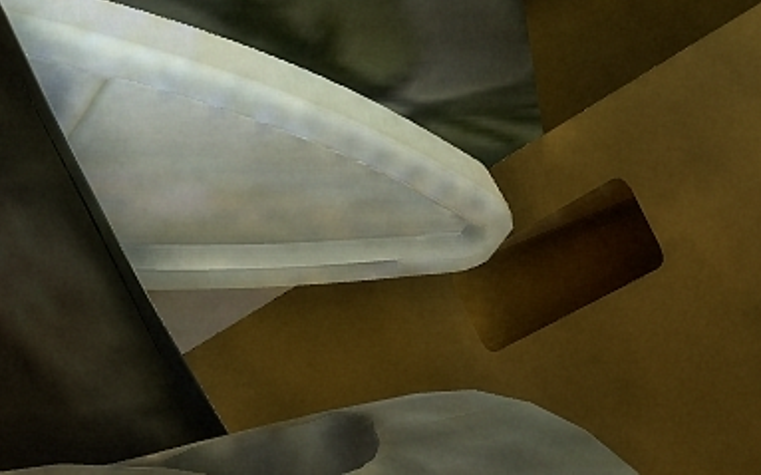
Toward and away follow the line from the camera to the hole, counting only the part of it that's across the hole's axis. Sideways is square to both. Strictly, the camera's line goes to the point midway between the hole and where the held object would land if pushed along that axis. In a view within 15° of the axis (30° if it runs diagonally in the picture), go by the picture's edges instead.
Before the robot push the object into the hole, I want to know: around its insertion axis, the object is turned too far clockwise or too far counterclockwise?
Too far counterclockwise
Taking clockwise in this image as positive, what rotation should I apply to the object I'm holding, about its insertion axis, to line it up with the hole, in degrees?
+23°
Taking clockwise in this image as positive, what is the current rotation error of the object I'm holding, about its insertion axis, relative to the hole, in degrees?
-23°
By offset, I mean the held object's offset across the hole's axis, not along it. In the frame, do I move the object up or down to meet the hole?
down
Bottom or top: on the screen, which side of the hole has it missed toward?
top
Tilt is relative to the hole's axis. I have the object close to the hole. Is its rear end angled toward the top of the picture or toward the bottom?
Top
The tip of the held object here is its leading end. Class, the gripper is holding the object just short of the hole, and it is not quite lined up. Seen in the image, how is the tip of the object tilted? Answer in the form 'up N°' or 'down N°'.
down 22°
